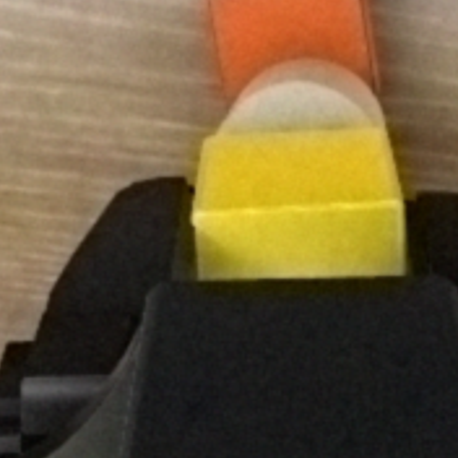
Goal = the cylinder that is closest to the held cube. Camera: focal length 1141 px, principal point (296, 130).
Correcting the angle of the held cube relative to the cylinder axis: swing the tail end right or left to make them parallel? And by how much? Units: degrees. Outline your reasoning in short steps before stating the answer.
Leading end at (299, 213)
20 mm back along its center line: (301, 270)
If it were straight, that would be at (290, 248)
The difference has a component of 10.3 px right
At about 6.79 px/mm, that's 10.3 / 6.79 = 1.5 mm
Its tail end leans asin(1.5 / 20) = 4° that way, so its leading end points left
Answer: 4 deg left
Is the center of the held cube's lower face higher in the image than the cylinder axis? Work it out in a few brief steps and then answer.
Leading end at (299, 213), cylinder at (297, 170)
Gap along the axis ≈ 4.1 mm
Pushed straight on, it lands at (301, 206)
Its miss has a component of 36.6 px down in the image
Scale that way ≈ 5.83 px/mm
Offset = 36.6 / 5.83 = 6.3 mm
Answer: no
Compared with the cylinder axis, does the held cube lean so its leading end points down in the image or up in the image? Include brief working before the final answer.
Leading end at (299, 213)
20 mm back along its center line: (301, 270)
If it were straight, that would be at (290, 248)
The difference has a component of 22.3 px down in the image
At about 6.54 px/mm, that's 22.3 / 6.54 = 3.4 mm
Its tail end leans asin(3.4 / 20) = 10° that way, so its leading end points up in the image
Answer: up
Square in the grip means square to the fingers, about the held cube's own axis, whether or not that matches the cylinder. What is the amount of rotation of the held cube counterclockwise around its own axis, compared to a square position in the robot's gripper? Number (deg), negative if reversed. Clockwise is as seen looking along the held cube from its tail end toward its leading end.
+2
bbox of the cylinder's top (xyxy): [209, 82, 386, 256]
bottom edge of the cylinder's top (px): (297, 256)
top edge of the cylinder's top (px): (297, 81)
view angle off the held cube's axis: 25 deg
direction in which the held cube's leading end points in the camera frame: [-0.01, -0.35, 0.94]
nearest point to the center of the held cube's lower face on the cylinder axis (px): (295, 175)
